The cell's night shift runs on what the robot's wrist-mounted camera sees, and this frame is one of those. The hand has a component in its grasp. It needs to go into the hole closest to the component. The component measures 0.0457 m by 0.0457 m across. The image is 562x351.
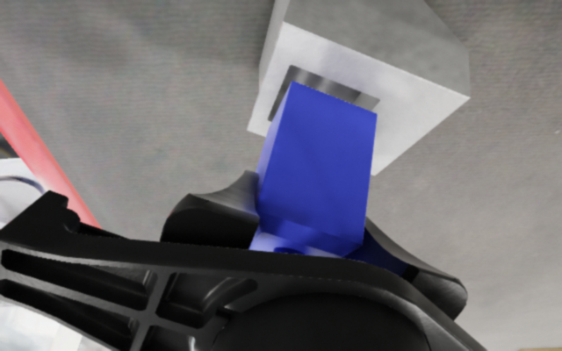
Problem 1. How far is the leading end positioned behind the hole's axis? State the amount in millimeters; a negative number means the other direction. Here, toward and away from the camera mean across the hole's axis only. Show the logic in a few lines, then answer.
Leading end at (318, 120), hole at (318, 110)
Gap along the axis ≈ 3.5 mm
Pushed straight in, it lands at (319, 115)
Its miss has a component of 3.8 px away from the viewer
Scale that way ≈ 1.2 px/mm
Offset = 3.8 / 1.2 = 3.2 mm
Answer: 3.2
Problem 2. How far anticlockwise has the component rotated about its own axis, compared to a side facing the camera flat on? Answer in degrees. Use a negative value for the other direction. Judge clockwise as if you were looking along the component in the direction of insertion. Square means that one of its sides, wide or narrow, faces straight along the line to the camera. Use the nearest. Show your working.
Across its leading end, its midline runs from (280, 105) to (355, 134)
Square to the camera, that would run from (278, 111) to (359, 128)
So it's rolled about 15° clockwise
Answer: -15
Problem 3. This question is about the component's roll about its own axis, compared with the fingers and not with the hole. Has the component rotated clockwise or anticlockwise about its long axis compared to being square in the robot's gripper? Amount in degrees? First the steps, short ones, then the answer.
Across its leading end, its midline runs from (280, 105) to (355, 134)
Square in the fingers, that would run from (280, 105) to (356, 133)
So it's rolled about 1° clockwise
Answer: Clockwise, 1°
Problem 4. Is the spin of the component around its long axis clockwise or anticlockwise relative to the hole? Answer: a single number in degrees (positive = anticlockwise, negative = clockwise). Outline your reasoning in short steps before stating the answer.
Across its leading end, its midline runs from (280, 105) to (355, 134)
Matched to the hole, that would run from (280, 105) to (356, 133)
So it's rolled about 1° clockwise
Answer: -1
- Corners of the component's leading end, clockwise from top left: (293, 78), (377, 111), (338, 152), (269, 127)
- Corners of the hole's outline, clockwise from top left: (290, 64), (381, 99), (340, 146), (266, 120)
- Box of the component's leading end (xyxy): [269, 78, 377, 152]
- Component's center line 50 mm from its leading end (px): (300, 202)
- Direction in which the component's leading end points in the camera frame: [0.22, -0.86, 0.46]
